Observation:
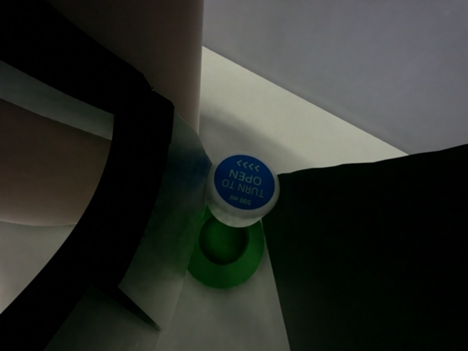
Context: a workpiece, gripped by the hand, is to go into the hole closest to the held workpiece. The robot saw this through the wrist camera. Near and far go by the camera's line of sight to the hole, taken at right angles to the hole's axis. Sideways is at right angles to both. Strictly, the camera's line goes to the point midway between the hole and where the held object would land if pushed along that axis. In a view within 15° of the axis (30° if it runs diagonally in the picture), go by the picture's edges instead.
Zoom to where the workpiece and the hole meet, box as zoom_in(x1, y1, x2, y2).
zoom_in(170, 150, 310, 290)
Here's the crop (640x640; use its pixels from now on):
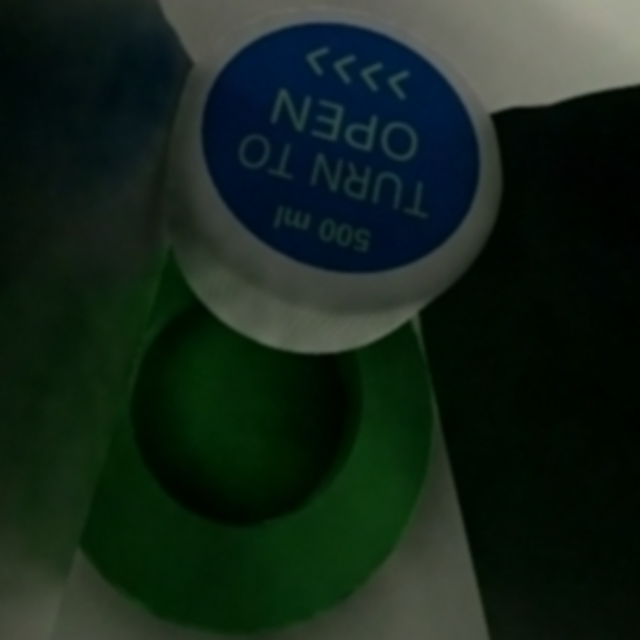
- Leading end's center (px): x=309, y=206
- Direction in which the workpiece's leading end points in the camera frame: [-0.16, 0.50, 0.85]

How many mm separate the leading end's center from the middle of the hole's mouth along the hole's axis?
Unclear from nearly end-on: probably 30 to 41 mm. A look from the side would help.
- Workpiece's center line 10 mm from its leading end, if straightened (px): x=330, y=162
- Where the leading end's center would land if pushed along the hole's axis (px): x=266, y=295

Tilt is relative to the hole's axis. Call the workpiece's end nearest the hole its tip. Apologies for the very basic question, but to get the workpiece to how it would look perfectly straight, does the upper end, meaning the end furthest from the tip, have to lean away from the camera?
Yes

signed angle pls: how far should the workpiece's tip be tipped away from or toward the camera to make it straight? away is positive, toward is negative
-3°

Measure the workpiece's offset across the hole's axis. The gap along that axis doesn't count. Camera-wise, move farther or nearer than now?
Nearer

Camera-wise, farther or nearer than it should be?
Farther
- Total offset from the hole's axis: 13.0 mm
